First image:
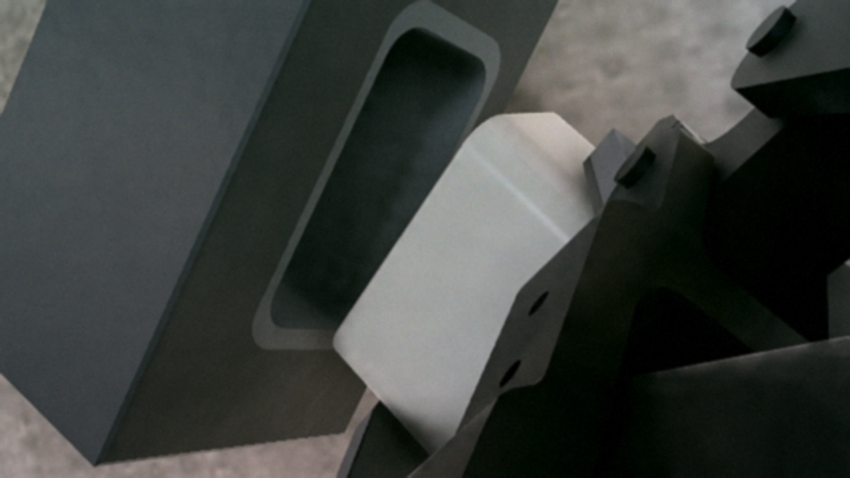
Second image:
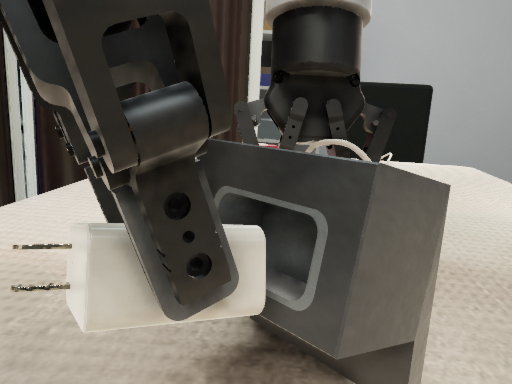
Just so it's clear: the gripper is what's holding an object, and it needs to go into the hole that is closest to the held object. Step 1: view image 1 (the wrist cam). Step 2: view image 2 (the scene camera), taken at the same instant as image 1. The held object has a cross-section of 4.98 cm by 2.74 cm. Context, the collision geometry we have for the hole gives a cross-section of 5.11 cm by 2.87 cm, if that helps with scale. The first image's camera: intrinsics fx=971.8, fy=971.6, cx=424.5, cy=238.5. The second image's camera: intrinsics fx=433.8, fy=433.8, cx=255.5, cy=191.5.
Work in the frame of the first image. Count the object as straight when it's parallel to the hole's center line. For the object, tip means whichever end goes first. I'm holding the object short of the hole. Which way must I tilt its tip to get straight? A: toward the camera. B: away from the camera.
B
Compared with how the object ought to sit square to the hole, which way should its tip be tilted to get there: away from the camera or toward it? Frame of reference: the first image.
Away from the camera
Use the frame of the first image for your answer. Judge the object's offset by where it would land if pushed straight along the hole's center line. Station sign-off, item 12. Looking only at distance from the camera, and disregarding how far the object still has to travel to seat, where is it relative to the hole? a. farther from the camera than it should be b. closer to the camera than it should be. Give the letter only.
a
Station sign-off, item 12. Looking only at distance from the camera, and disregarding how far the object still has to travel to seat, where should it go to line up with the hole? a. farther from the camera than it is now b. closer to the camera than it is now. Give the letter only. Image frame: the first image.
b
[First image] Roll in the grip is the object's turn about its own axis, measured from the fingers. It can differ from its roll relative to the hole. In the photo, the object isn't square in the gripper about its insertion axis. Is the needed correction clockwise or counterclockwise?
Clockwise
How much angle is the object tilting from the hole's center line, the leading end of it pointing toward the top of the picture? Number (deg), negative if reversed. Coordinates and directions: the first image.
+13
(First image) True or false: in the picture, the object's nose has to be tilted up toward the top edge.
False
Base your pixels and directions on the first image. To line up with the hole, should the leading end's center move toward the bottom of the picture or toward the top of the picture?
up
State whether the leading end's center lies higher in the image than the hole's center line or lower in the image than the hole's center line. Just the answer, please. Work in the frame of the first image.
lower
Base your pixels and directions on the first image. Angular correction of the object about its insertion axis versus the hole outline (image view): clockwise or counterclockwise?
clockwise
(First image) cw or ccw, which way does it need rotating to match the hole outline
cw
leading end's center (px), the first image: (442,231)
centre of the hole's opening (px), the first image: (383,190)
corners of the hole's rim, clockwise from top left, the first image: (404,16), (495,66), (365,330), (258,327)
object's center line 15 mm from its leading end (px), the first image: (505,293)
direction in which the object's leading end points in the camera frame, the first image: [-0.66, -0.67, 0.34]
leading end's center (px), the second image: (231,263)
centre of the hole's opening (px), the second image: (257,241)
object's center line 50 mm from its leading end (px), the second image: (77,269)
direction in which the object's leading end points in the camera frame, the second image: [0.88, 0.04, 0.48]
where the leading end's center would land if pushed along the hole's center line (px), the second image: (248,264)
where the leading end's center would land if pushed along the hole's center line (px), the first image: (406,209)
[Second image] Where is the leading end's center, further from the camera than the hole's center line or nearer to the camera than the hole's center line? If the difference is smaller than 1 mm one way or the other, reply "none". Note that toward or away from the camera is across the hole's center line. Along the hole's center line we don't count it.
further
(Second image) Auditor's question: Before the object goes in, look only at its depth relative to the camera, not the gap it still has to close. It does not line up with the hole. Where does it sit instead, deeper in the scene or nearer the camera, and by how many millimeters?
Deeper in the scene, 4 mm
